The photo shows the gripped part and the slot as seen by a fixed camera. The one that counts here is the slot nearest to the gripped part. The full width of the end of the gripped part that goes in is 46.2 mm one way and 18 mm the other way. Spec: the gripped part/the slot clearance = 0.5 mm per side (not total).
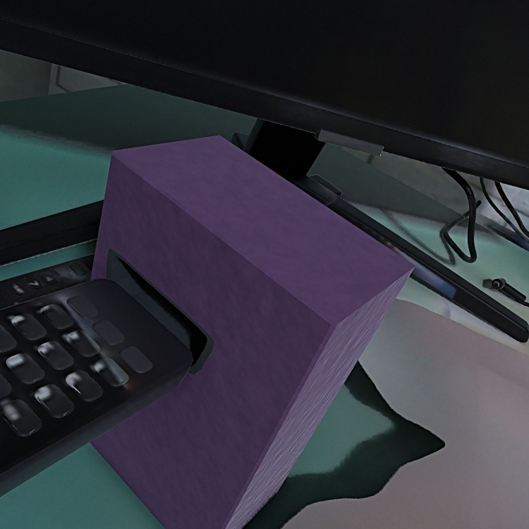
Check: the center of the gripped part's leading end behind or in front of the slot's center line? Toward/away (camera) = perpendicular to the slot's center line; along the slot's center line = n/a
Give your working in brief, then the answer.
Leading end at x=147, y=330, slot at x=153, y=313
Gap along the axis ≈ 2.4 mm
Pushed straight in, it lands at x=152, y=328
Its miss has a component of 6.8 px away from the viewer
Scale that way ≈ 1.73 px/mm
Offset = 6.8 / 1.73 = 3.9 mm
Answer: Behind

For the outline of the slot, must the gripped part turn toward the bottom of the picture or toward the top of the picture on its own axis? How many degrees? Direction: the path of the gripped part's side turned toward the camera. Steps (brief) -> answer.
Across its leading end, its midline runs from x=108, y=294 to x=189, y=370
Matched to the slot, that would run from x=108, y=295 to x=190, y=369
So it's rolled about 1° toward the bottom of the picture
Answer: Up, 1°

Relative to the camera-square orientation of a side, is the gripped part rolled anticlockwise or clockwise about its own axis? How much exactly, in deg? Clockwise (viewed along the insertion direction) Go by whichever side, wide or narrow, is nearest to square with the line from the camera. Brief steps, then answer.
Across its leading end, its midline runs from x=108, y=294 to x=189, y=370
Square to the camera, that would run from x=122, y=274 to x=172, y=387
So it's rolled about 33° anticlockwise
Answer: Anticlockwise, 33°

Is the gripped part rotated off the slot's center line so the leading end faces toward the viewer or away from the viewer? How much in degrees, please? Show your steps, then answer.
Leading end at x=147, y=330
30 mm back along its center line: x=70, y=365
If it were straight, that would be at x=68, y=369
The difference has a component of 3.2 px toward the viewer
At about 1.58 px/mm, that's 3.2 / 1.58 = 2.0 mm
Its back end leans asin(2.0 / 30) = 4° that way, so its leading end points away from the viewer
Answer: Away, 4°

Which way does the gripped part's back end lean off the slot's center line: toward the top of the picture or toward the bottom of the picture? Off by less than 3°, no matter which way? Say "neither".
neither

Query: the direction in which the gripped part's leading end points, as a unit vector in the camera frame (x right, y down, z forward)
[0.57, -0.24, 0.79]

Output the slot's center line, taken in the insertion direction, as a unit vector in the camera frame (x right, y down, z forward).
[0.60, -0.28, 0.75]

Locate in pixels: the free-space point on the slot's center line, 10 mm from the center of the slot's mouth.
x=129, y=324

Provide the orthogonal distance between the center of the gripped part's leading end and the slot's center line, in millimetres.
6.0 mm
